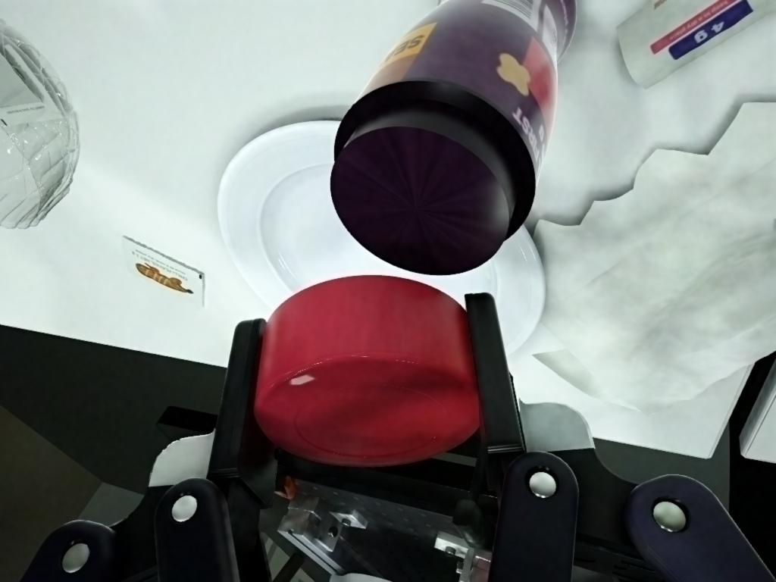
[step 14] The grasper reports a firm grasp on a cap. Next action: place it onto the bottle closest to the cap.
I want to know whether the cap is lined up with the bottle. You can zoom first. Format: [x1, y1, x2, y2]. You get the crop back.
[140, 50, 590, 500]
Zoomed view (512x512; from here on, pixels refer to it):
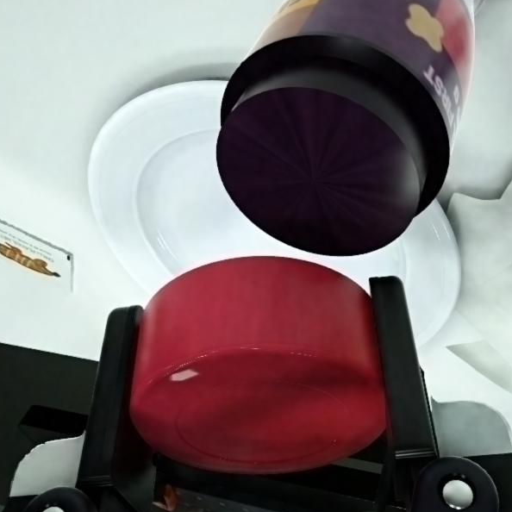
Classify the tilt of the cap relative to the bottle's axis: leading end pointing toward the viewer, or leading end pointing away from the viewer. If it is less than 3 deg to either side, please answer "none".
Away
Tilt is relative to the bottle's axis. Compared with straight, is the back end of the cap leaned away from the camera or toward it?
Toward the camera
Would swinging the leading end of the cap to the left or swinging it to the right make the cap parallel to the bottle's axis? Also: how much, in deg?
20 deg right
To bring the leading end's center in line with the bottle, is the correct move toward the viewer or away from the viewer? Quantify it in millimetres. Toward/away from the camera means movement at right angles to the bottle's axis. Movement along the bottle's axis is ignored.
24 mm toward
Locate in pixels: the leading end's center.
(261, 335)
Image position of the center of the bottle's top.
(313, 181)
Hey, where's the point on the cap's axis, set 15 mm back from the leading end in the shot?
(262, 398)
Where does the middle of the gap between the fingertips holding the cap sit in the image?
(261, 308)
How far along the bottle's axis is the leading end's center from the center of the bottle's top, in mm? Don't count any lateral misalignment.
23 mm
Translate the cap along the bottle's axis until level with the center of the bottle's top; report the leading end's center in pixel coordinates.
(295, 258)
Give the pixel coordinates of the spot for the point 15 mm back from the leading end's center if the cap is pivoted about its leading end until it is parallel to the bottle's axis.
(234, 395)
